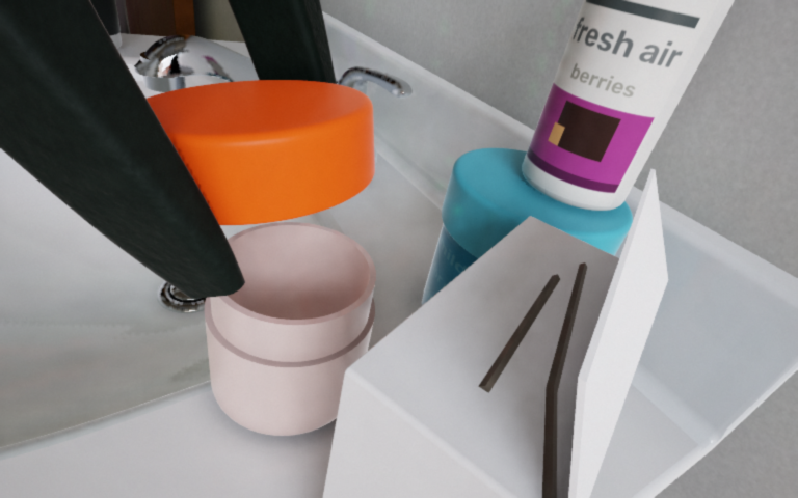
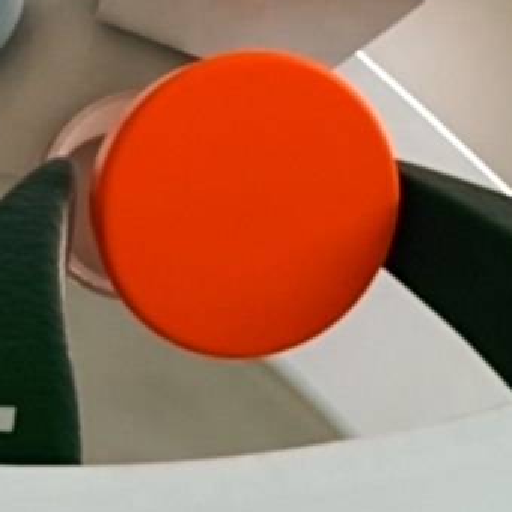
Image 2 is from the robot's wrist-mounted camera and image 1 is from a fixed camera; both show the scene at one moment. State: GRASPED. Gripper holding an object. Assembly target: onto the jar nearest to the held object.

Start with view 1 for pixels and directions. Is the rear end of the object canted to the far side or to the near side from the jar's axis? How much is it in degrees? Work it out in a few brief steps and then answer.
If it were straight, the object would be seen about 63° from end-on
It's seen about 69° from end-on
Its rear end leans 69 - 63 = 6° to the far side, so its leading end points to the near side
Answer: far side, 6°
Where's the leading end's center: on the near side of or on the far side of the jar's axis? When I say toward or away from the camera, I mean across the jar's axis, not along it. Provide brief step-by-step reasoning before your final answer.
Leading end at [264, 173], jar at [296, 266]
Gap along the axis ≈ 34.8 mm
Pushed straight on, it lands at [263, 280]
Its miss has a component of 15.2 px to the near side
Scale that way ≈ 2.1 px/mm
Offset = 15.2 / 2.1 = 7.2 mm
Answer: near side
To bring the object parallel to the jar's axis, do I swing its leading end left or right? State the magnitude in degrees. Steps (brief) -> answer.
Leading end at [264, 173]
10 mm back along its center line: [257, 134]
If it were straight, that would be at [264, 135]
The difference has a component of 7.5 px left
At about 4.45 px/mm, that's 7.5 / 4.45 = 1.7 mm
Its rear end leans asin(1.7 / 10) = 10° that way, so its leading end points right
Answer: left, 10°
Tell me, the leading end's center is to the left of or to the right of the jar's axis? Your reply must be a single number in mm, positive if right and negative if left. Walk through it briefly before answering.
Leading end at [264, 173], jar at [296, 266]
Gap along the axis ≈ 34.8 mm
Pushed straight on, it lands at [263, 280]
Its miss has a component of 32.5 px left
Scale that way ≈ 3.42 px/mm
Offset = 32.5 / 3.42 = 9.5 mm
Answer: -9.5
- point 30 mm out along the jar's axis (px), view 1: [301, 180]
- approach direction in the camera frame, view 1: [-0.18, 0.80, 0.56]
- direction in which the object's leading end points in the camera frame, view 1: [0.00, 0.85, 0.52]
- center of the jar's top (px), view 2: [148, 191]
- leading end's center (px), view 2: [231, 199]
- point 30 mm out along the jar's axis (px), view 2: [172, 176]
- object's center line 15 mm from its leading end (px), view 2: [253, 207]
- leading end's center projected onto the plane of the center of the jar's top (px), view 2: [193, 212]
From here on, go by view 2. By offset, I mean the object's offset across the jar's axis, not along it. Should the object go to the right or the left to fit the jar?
It should go to the left.
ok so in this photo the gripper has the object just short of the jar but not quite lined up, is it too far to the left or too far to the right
too far to the right
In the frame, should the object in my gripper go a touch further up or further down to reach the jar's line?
up
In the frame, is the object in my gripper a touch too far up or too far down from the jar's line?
down
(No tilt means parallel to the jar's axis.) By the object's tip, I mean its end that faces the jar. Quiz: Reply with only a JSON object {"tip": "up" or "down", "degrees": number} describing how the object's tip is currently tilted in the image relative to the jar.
{"tip": "up", "degrees": 11}
